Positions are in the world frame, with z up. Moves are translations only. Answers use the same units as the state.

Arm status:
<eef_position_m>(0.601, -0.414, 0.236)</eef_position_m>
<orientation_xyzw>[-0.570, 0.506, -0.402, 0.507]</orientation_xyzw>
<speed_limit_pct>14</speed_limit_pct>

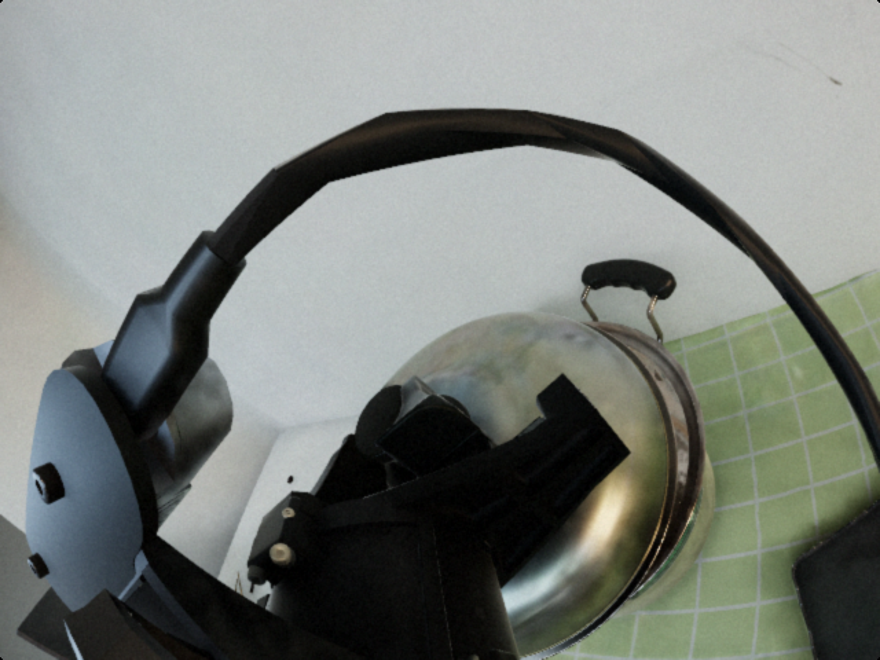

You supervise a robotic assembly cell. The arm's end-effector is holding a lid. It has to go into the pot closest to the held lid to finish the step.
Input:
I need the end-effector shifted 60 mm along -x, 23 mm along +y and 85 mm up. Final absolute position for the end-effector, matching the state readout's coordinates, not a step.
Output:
(0.541, -0.391, 0.321)
